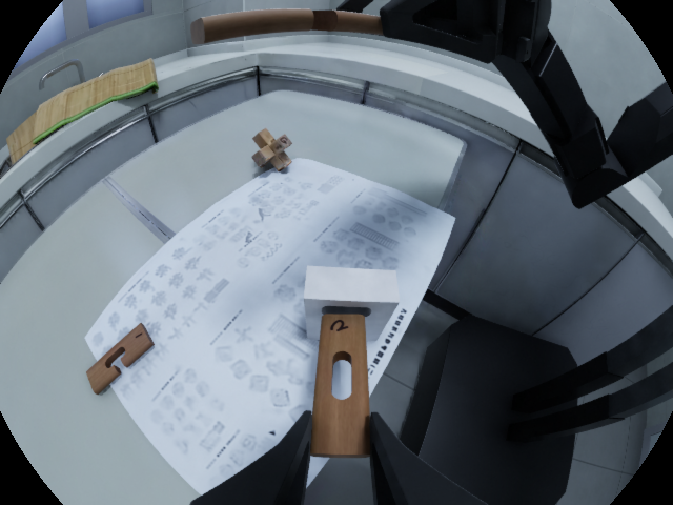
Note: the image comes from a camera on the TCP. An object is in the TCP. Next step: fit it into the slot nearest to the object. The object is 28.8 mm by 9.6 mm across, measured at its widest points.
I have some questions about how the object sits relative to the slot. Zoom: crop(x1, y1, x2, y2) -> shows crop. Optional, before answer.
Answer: crop(210, 245, 470, 505)
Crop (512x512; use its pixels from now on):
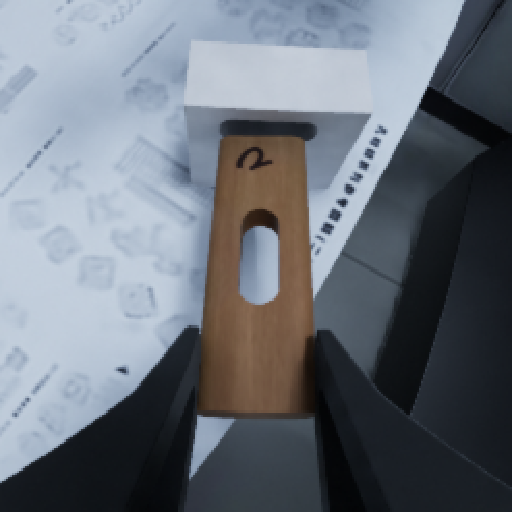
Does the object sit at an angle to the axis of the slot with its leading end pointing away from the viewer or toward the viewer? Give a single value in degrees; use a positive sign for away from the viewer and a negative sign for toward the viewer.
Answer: 16
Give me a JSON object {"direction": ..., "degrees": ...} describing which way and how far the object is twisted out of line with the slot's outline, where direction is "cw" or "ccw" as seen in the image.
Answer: {"direction": "ccw", "degrees": 5}
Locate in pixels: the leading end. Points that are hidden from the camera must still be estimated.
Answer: (261, 145)
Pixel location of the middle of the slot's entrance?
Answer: (268, 131)
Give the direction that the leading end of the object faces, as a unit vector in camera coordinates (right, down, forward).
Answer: [0.03, -0.56, 0.83]
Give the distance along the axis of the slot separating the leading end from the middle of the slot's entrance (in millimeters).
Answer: 5
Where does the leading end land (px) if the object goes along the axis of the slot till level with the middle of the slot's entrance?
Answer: (262, 130)
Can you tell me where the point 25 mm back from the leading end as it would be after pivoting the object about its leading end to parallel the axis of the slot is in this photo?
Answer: (261, 216)
